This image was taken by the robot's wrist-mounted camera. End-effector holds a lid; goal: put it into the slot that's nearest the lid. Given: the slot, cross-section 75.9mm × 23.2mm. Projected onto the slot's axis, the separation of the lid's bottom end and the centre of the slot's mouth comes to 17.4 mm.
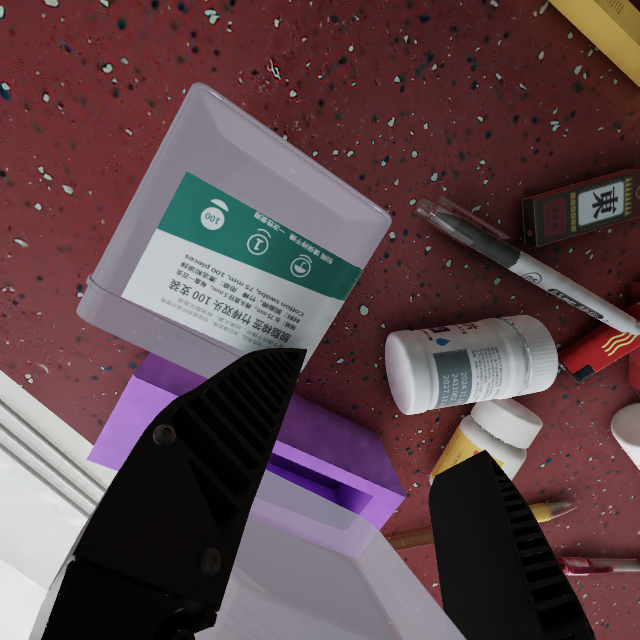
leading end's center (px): (289, 506)
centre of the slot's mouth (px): (289, 485)
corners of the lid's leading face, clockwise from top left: (228, 450), (365, 518), (345, 558), (203, 494)
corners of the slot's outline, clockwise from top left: (222, 431), (373, 496), (345, 532), (195, 474)
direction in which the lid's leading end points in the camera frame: [-0.27, 0.02, 0.96]
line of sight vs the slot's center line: 43 degrees
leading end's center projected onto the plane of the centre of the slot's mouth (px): (286, 474)
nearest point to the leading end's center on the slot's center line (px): (291, 518)
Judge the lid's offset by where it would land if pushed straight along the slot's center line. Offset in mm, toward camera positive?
6 mm
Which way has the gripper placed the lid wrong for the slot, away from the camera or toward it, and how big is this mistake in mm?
Toward the camera, 6 mm.
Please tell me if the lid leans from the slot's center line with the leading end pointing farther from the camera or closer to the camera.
farther
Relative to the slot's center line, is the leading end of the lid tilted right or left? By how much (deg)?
left, 9 degrees
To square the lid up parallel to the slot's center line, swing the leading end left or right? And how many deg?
right, 9 degrees
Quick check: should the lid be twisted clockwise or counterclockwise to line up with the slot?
counterclockwise
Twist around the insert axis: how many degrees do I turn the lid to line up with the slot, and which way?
2°, counterclockwise
